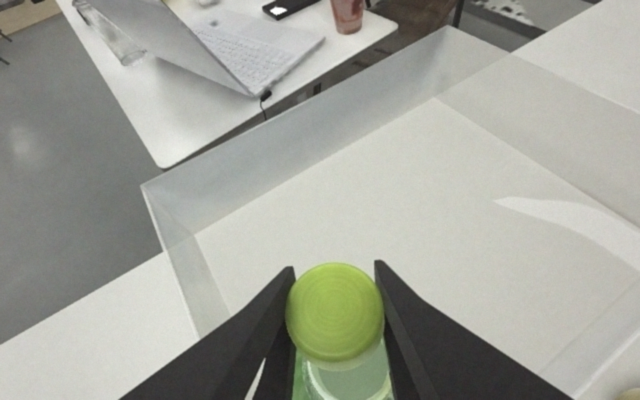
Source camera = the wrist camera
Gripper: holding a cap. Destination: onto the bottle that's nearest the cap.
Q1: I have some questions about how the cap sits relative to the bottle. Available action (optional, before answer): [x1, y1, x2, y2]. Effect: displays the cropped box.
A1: [230, 190, 440, 400]
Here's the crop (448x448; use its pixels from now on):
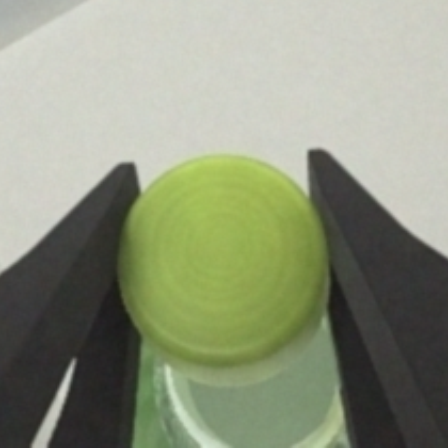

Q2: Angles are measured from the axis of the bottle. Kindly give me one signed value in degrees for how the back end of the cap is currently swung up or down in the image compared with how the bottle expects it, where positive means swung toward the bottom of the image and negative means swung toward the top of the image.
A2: -5°

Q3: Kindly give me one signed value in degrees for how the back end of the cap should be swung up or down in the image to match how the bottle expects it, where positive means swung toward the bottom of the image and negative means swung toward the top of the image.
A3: +5°

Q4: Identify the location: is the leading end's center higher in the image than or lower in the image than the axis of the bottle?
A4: higher

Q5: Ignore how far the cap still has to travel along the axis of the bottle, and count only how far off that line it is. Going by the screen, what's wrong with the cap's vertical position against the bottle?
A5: It's high

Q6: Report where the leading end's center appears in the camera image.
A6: [227, 274]

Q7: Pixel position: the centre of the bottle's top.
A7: [254, 348]

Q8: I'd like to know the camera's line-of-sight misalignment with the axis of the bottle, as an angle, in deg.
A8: 8 degrees

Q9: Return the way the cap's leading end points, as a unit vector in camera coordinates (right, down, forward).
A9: [0.13, 0.63, 0.76]

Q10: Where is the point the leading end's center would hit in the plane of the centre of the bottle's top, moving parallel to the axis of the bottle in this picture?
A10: [229, 279]
